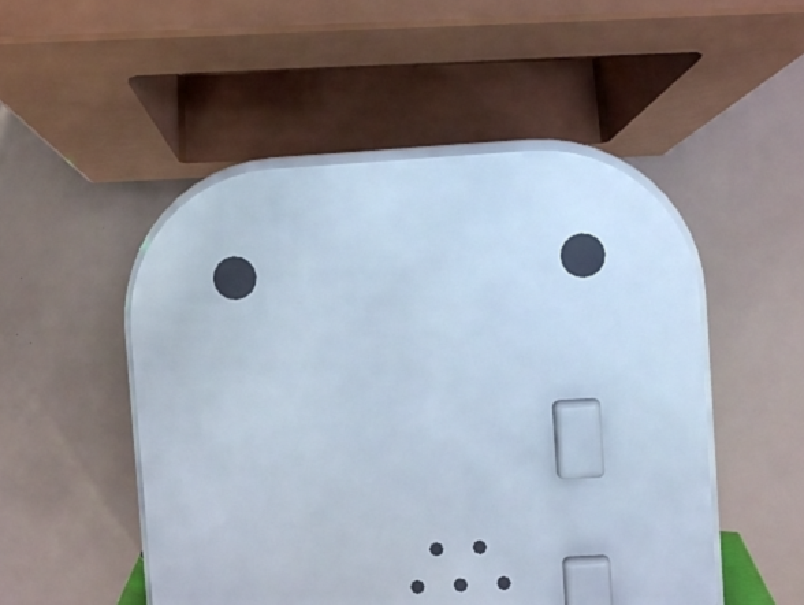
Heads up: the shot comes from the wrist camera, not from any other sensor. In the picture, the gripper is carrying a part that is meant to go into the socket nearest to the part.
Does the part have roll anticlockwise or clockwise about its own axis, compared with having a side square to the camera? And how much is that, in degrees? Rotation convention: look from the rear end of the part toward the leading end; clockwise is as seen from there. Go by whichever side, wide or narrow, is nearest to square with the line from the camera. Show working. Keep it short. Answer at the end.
Across its leading end, its midline runs from (242, 163) to (566, 140)
Square to the camera, that would run from (241, 163) to (566, 140)
So it's rolled about 1° anticlockwise
Final answer: 1 degree anticlockwise
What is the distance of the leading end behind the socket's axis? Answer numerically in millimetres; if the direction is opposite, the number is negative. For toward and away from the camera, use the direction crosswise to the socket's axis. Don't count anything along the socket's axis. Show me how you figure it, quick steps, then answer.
Leading end at (403, 151), socket at (406, 115)
Gap along the axis ≈ 6.6 mm
Pushed straight in, it lands at (400, 109)
Its miss has a component of 6.8 px toward the viewer
Scale that way ≈ 1.85 px/mm
Offset = 6.8 / 1.85 = 3.7 mm
Final answer: -3.7
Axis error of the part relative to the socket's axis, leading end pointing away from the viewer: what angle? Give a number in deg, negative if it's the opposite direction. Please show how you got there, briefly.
If it were straight, the part would be seen about 76° from end-on
It's seen about 89° from end-on
Its rear end leans 89 - 76 = 13° away from the viewer, so its leading end points toward the viewer
Final answer: -13
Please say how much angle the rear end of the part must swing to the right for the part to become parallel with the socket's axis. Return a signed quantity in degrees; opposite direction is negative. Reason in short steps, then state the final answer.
Leading end at (403, 151)
50 mm back along its center line: (426, 483)
If it were straight, that would be at (426, 499)
The difference has a component of 0.5 px to the right
At about 6.89 px/mm, that's 0.5 / 6.89 = 0.1 mm
Its rear end leans asin(0.1 / 50) = 0° that way
Final answer: 0
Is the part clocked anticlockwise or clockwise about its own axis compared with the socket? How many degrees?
7 degrees anticlockwise
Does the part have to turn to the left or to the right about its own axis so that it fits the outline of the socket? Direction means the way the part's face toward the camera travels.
right
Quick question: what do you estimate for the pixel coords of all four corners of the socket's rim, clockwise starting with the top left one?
(123, 75), (709, 51), (606, 143), (180, 163)
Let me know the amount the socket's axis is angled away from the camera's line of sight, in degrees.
74
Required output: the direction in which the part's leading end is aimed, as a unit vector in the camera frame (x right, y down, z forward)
[-0.07, -1.00, -0.04]
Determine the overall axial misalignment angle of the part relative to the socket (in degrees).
13
